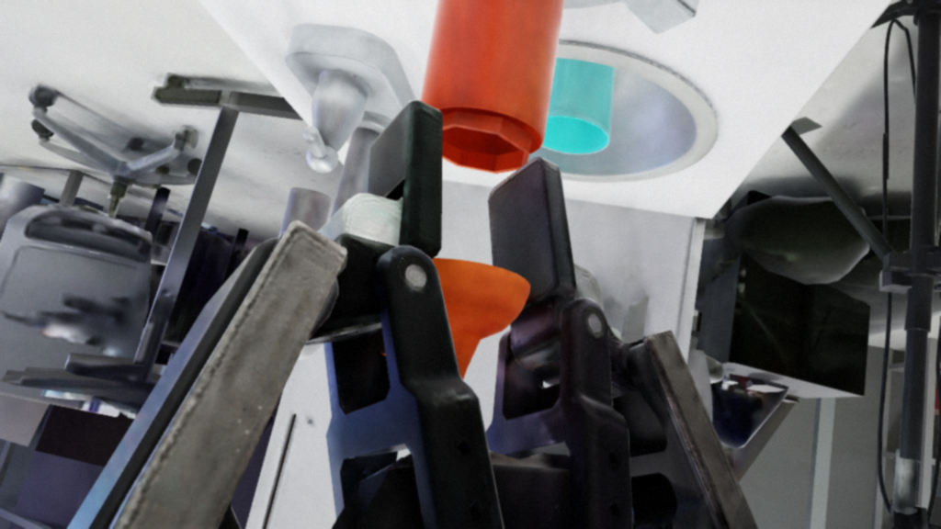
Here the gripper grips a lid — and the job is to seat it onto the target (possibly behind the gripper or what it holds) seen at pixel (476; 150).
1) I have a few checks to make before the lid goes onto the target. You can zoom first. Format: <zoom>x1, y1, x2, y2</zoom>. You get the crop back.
<zoom>270, 0, 670, 400</zoom>
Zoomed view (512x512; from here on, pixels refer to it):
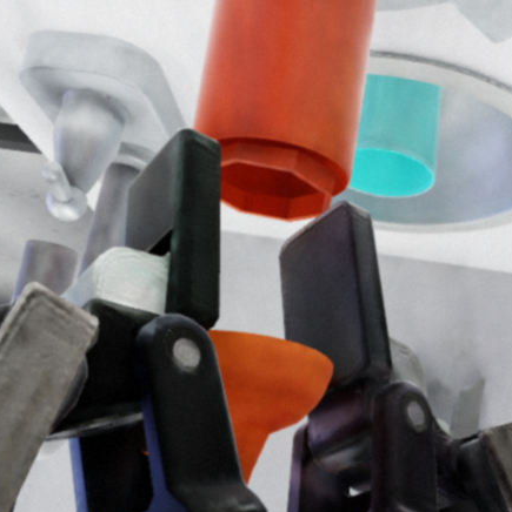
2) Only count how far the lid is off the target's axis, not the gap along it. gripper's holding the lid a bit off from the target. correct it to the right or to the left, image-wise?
to the left
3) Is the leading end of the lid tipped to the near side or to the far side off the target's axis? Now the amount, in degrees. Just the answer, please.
far side, 6°
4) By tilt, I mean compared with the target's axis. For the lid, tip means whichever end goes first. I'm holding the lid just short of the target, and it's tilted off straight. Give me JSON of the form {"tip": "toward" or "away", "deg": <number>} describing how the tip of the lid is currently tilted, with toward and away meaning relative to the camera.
{"tip": "away", "deg": 6}
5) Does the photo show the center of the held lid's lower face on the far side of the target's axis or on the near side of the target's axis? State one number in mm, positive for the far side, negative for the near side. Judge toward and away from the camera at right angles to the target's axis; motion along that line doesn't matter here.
-12.6
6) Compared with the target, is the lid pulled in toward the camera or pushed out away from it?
Pulled in
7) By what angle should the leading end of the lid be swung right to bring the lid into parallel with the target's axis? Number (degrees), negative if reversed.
5
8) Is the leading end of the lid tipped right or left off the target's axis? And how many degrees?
left, 5°
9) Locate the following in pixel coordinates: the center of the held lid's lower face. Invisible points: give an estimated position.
(235, 357)
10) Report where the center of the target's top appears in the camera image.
(264, 192)
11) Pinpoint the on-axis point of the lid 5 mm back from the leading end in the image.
(232, 384)
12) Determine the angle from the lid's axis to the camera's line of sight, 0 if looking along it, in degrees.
74°
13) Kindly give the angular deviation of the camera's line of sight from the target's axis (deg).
68°
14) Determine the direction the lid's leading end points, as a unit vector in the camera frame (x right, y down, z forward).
[0.11, -0.95, 0.31]
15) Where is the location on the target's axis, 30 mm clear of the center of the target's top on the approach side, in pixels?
(233, 331)
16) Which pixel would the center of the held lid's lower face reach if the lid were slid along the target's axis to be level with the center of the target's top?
(276, 169)
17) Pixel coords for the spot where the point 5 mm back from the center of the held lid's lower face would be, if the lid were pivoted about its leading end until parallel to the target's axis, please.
(229, 384)
